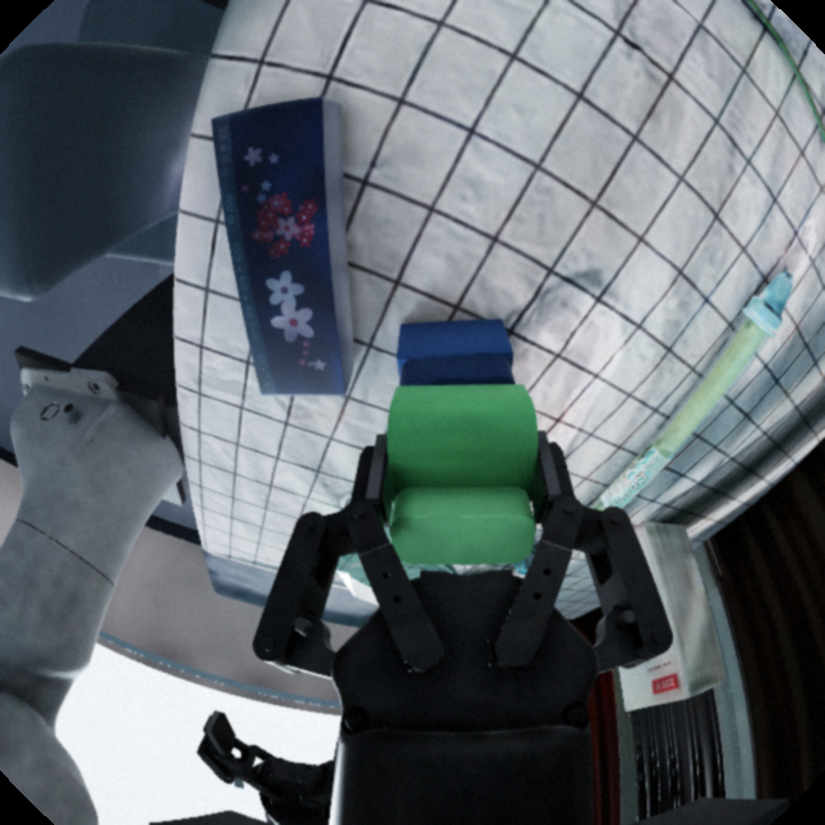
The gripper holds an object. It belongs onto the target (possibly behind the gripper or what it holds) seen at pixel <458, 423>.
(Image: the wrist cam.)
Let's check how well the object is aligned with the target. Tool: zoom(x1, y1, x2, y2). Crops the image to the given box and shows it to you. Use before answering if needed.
zoom(320, 330, 640, 650)
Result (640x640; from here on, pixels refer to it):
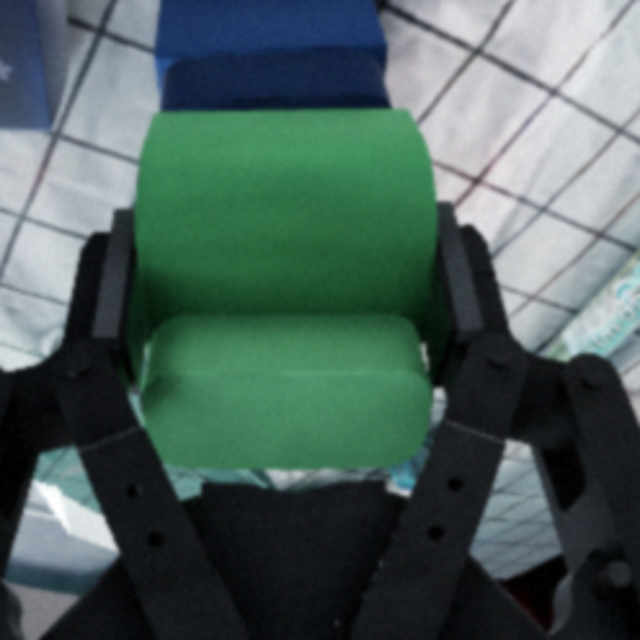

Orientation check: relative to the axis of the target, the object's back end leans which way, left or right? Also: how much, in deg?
Left, 1°

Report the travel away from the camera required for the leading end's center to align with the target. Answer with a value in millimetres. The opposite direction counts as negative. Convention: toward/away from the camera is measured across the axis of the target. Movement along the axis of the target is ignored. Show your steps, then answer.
Leading end at [281, 224], target at [277, 187]
Gap along the axis ≈ 12.7 mm
Pushed straight on, it lands at [279, 189]
Its miss has a component of 2.5 px away from the camera
Scale that way ≈ 2.67 px/mm
Offset = 2.5 / 2.67 = 0.9 mm
Answer: -0.9

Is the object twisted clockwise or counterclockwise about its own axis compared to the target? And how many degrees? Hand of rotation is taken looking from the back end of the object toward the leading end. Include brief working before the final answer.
Across its leading end, its midline runs from [161, 224] to [401, 222]
Matched to the target, that would run from [161, 227] to [401, 219]
So it's rolled about 1° clockwise
Answer: Clockwise, 1°

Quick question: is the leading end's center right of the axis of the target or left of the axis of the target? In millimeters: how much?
Right, 0.4 mm

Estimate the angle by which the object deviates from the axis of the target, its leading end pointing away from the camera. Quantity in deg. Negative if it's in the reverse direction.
18

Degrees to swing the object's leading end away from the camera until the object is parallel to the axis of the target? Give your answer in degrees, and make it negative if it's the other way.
-18

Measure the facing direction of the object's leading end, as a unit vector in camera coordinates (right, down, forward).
[0.08, -0.42, 0.91]

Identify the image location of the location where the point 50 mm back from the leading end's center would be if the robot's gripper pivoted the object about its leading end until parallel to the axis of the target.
[293, 393]

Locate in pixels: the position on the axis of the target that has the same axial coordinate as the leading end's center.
[280, 221]

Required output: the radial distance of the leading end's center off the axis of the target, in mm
1.0 mm
